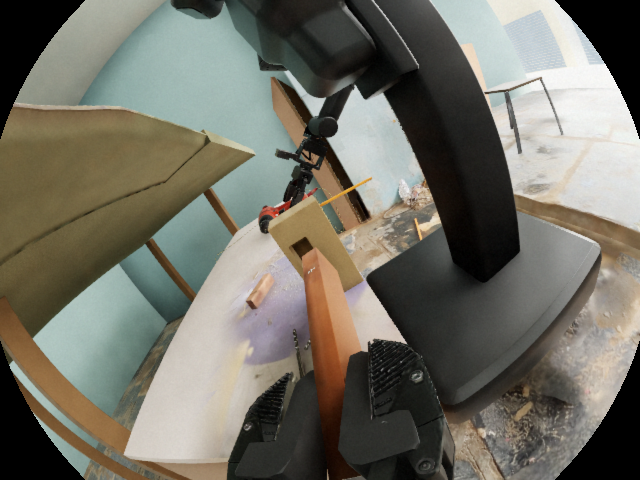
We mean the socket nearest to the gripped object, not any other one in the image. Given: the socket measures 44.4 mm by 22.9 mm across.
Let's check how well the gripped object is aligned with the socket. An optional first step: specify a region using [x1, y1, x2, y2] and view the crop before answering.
[200, 170, 420, 390]
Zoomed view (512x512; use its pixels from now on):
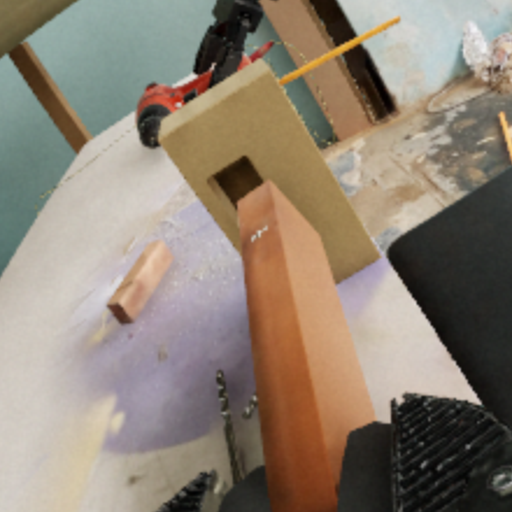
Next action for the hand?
Swing the gripped object's tail end 4 degrees to the right and 7 degrees toward the viewer, pivoting on its leading end. Roll it 7 degrees clockwise, as seen from its tail end. Move the gripped object 11.0 mm to the left and 3.0 mm toward the viewer. Then push it straight in.
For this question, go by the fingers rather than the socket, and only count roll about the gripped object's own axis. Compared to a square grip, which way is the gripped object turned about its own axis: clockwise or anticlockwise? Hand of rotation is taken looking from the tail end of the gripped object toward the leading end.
Anticlockwise
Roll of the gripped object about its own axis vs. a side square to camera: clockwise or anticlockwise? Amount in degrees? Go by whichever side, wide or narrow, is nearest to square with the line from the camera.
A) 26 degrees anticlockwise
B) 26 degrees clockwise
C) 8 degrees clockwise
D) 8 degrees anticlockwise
A
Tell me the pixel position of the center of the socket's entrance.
(250, 203)
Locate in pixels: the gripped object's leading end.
(279, 220)
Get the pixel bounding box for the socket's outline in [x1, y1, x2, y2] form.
[204, 154, 292, 248]
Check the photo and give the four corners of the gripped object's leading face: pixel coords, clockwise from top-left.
(235, 202), (269, 178), (320, 236), (288, 258)
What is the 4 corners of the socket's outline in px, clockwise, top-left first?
(204, 179), (246, 154), (292, 225), (253, 248)
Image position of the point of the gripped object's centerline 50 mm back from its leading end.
(295, 292)
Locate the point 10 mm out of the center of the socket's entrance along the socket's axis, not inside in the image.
(252, 211)
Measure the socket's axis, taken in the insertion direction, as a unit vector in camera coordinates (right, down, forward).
[-0.14, -0.32, 0.94]
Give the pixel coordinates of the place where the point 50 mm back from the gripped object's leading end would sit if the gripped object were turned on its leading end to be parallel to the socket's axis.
(299, 276)
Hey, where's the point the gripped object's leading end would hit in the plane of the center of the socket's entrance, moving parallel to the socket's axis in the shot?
(273, 202)
